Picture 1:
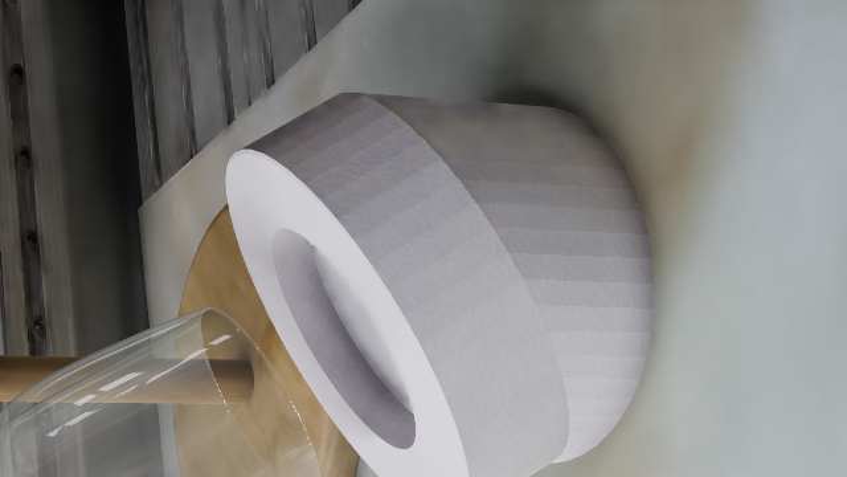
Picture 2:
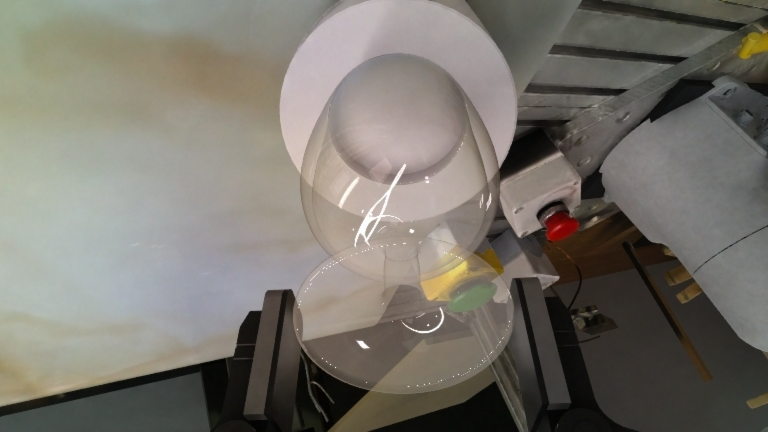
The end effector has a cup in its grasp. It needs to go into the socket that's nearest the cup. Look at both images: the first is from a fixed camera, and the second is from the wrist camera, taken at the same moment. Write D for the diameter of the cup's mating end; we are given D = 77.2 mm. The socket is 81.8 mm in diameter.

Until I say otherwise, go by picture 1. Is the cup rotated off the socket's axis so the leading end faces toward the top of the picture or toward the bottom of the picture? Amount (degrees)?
down, 1 deg

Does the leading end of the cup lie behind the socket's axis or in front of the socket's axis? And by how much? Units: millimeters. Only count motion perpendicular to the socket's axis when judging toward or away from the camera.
behind, 12.4 mm

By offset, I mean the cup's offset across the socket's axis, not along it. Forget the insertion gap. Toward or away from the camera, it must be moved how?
Toward the camera
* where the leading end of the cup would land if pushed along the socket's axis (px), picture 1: (341, 357)
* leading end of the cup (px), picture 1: (260, 406)
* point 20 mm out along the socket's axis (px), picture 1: (290, 370)
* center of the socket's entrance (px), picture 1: (342, 339)
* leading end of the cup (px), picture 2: (397, 124)
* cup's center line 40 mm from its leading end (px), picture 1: (154, 466)
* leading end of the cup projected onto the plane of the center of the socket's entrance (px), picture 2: (398, 102)
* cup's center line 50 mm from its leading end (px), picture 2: (399, 173)

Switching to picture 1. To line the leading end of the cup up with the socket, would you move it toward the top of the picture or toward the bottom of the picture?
up

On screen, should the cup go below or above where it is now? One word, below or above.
above
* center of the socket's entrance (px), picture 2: (397, 124)
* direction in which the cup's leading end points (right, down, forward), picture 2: [0.01, -0.58, 0.81]
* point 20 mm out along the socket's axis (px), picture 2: (397, 138)

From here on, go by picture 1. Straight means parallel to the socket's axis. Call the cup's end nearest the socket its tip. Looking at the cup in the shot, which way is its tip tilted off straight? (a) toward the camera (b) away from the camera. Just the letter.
b

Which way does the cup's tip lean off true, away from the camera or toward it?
Away
